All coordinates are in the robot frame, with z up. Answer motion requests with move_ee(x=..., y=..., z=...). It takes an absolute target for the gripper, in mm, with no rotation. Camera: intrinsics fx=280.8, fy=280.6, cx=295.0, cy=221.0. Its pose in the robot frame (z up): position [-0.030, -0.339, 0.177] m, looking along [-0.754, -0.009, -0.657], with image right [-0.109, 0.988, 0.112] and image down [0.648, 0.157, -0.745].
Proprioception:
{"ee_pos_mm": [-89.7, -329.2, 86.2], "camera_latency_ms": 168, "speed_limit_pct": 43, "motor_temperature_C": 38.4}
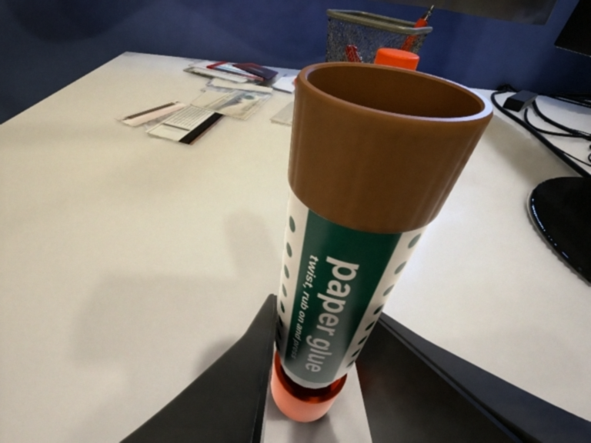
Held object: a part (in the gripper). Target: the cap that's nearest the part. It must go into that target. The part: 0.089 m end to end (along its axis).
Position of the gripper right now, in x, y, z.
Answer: [-89.7, -329.2, 86.2]

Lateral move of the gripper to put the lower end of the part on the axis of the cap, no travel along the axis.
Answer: move_ee(x=-91.4, y=-327.9, z=86.2)
